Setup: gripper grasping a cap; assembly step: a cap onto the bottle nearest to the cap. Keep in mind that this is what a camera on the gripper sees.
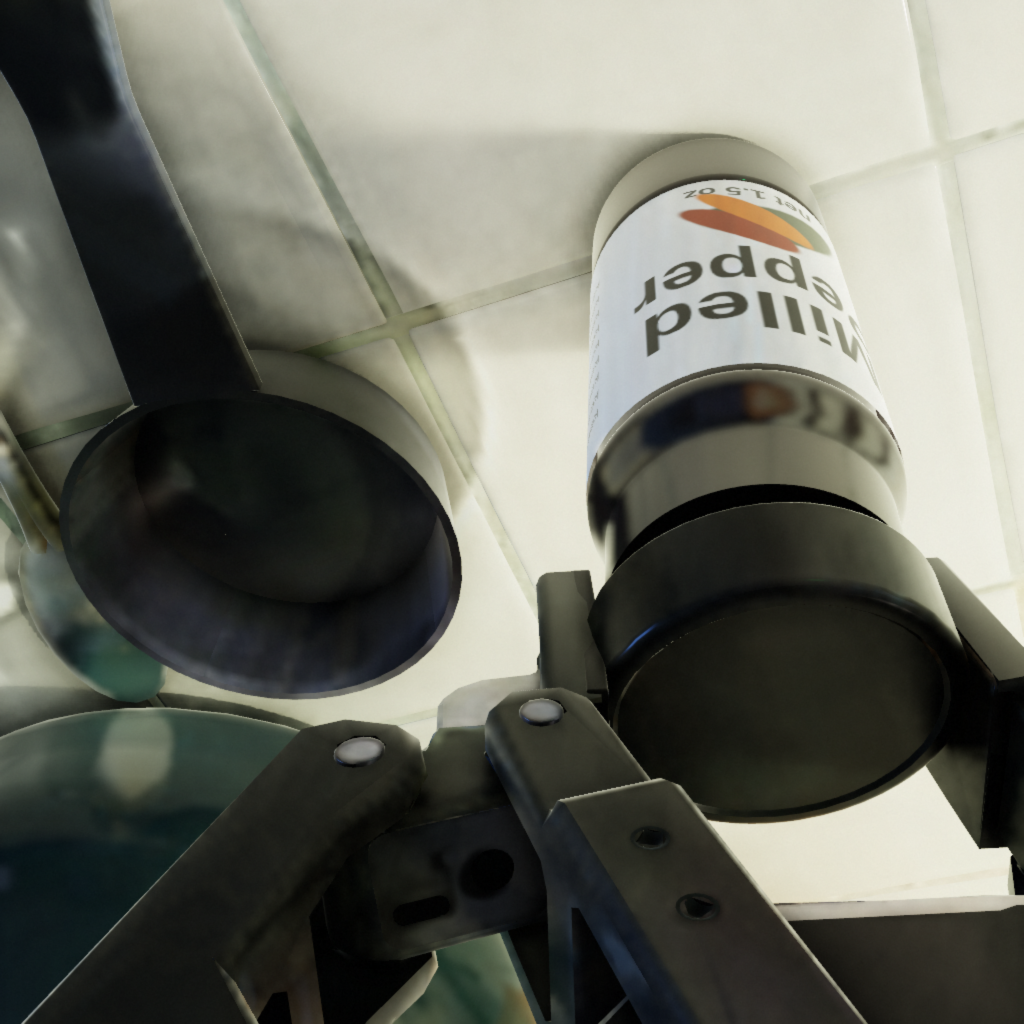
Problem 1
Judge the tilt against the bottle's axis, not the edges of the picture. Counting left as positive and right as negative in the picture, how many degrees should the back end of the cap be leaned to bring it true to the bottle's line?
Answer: 3.2°
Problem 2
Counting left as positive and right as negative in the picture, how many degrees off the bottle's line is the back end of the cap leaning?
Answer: -3.2°
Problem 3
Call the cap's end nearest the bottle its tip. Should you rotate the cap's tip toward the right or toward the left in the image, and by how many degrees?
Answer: Toward the right, 3.2°
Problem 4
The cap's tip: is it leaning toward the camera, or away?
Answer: toward
